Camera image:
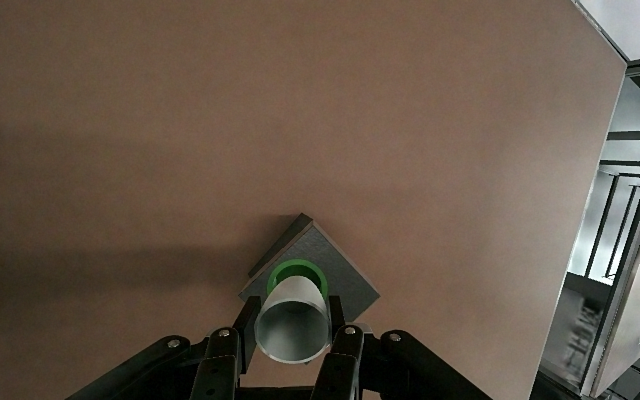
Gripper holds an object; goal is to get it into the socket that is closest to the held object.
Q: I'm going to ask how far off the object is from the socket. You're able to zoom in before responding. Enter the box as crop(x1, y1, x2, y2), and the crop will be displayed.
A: crop(230, 190, 410, 370)
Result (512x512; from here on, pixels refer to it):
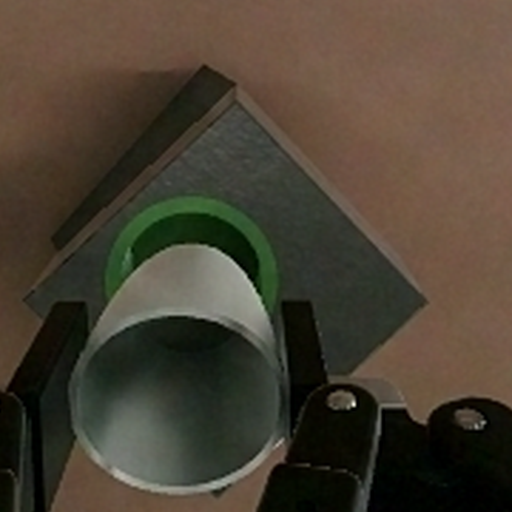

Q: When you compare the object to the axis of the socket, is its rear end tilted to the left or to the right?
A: Right

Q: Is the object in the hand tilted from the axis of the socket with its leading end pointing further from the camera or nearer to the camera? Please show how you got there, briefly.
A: Leading end at (191, 292)
30 mm back along its center line: (181, 381)
If it were straight, that would be at (180, 353)
The difference has a component of 29.8 px further from the camera
At about 4.88 px/mm, that's 29.8 / 4.88 = 6.1 mm
Its rear end leans asin(6.1 / 30) = 12° that way, so its leading end points nearer to the camera
=> Nearer

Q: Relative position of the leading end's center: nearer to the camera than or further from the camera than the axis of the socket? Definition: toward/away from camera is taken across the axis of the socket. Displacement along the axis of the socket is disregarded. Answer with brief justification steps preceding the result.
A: Leading end at (191, 292), socket at (191, 282)
Gap along the axis ≈ 36.5 mm
Pushed straight in, it lands at (199, 242)
Its miss has a component of 40.8 px nearer to the camera
Scale that way ≈ 3.36 px/mm
Offset = 40.8 / 3.36 = 12.1 mm
=> Nearer
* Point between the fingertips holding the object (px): (185, 345)
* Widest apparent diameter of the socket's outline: 142 px
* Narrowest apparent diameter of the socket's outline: 139 px
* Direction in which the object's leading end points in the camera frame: [-0.02, -0.24, 0.97]
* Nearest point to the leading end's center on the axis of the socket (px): (181, 340)
